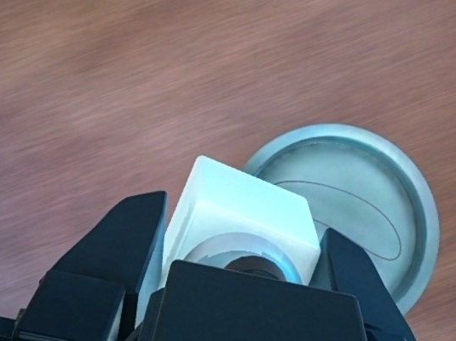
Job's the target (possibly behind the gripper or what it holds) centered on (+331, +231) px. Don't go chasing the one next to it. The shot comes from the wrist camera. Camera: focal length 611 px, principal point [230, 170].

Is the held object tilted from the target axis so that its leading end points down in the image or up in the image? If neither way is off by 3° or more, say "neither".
Up

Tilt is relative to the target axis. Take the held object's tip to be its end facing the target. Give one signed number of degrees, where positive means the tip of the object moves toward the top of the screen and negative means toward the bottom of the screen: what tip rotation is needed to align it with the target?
-9.8

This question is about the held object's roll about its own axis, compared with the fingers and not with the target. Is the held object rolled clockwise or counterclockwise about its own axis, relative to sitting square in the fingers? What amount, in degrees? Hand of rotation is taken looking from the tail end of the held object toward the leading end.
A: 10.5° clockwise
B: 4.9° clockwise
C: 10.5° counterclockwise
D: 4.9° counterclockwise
A

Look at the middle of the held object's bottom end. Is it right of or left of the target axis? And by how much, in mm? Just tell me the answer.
Left, 31.0 mm

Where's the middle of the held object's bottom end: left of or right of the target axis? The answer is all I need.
Left

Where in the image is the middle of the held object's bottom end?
[229, 232]

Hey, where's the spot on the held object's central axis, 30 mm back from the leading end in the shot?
[232, 257]

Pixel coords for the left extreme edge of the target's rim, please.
[235, 231]

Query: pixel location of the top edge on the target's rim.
[330, 136]

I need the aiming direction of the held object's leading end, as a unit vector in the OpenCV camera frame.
[-0.02, -0.10, 0.99]

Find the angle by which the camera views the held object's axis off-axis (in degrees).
11.6°

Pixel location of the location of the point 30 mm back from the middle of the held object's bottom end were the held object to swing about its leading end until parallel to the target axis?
[232, 236]

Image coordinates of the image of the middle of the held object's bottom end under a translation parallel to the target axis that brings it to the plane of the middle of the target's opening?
[229, 232]
